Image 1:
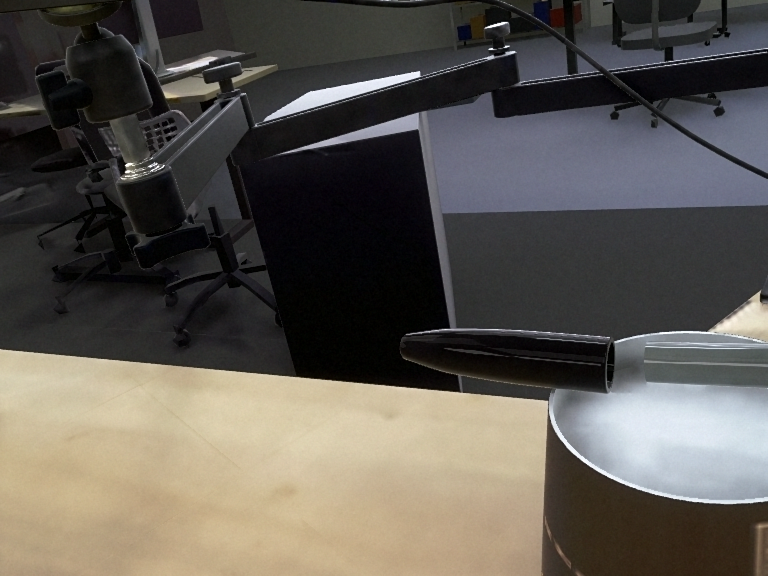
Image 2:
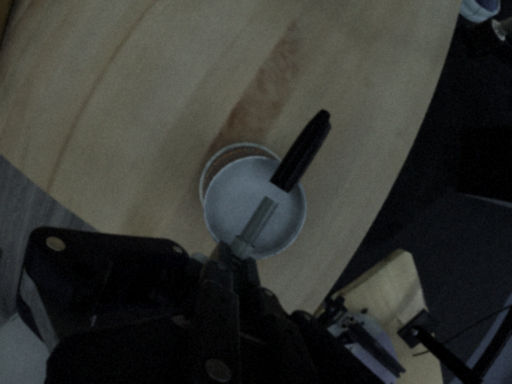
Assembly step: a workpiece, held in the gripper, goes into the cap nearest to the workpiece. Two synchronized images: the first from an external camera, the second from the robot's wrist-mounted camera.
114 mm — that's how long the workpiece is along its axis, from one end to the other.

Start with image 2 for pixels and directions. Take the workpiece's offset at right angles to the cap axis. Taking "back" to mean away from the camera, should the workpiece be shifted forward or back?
back

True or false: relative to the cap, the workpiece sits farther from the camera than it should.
False

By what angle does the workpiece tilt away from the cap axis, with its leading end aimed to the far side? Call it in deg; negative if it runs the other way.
5

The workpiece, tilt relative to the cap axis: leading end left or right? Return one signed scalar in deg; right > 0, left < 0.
0
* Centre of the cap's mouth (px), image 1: (610, 365)
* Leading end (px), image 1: (647, 361)
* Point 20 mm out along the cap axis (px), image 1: (709, 374)
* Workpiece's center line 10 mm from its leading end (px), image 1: (698, 363)
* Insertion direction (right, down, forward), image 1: [-0.89, -0.05, 0.45]
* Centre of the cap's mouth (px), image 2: (278, 187)
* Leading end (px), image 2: (271, 200)
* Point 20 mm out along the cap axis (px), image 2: (259, 218)
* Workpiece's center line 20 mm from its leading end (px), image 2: (252, 231)
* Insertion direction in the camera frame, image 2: [0.53, -0.84, -0.05]
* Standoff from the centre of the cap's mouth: 8 mm
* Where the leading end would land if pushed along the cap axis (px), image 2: (279, 188)
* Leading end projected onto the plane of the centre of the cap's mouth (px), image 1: (610, 358)

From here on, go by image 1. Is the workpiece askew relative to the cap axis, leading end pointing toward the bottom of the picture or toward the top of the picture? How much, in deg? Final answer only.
3° down

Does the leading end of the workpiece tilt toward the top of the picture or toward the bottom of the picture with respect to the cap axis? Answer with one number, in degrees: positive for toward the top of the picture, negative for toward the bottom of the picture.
-3
